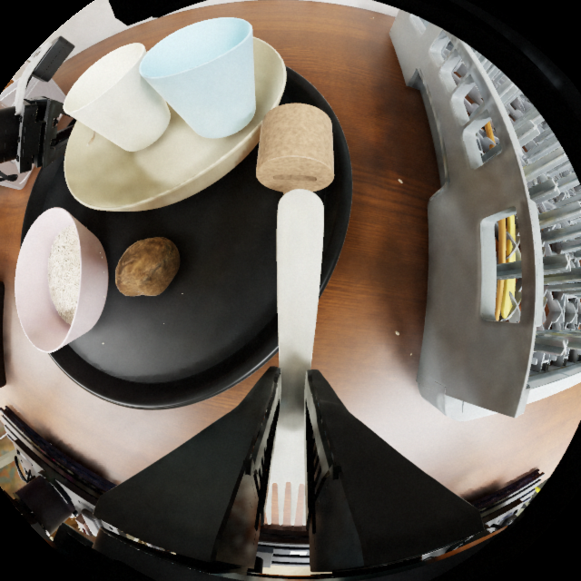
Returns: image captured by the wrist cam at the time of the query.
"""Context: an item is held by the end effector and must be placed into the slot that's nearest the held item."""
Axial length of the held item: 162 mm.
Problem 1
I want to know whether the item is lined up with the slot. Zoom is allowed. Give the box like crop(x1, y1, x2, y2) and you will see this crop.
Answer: crop(180, 110, 430, 360)
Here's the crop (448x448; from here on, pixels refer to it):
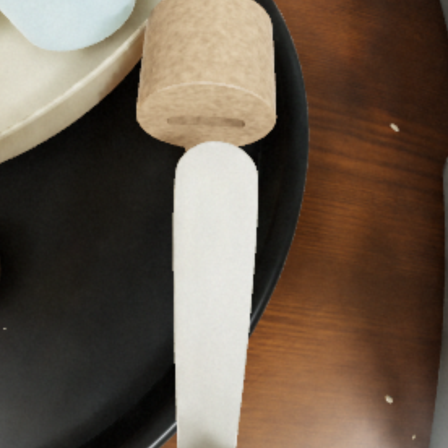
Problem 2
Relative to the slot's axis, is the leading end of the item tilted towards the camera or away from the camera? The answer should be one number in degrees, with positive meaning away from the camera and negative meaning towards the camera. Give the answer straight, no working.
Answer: 10
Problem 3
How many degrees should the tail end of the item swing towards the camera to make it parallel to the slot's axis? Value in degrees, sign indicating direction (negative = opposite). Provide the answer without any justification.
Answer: -10
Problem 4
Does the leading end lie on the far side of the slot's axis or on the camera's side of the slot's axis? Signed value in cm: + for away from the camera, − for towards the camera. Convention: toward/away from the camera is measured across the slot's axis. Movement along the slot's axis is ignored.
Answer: -0.61
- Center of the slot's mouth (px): (206, 121)
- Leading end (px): (217, 143)
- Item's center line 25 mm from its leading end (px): (215, 221)
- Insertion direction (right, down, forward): [0.04, -1.00, 0.04]
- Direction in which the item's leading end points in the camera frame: [0.05, -0.98, 0.21]
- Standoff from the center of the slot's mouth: 1.05 cm
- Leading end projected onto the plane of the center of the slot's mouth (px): (218, 111)
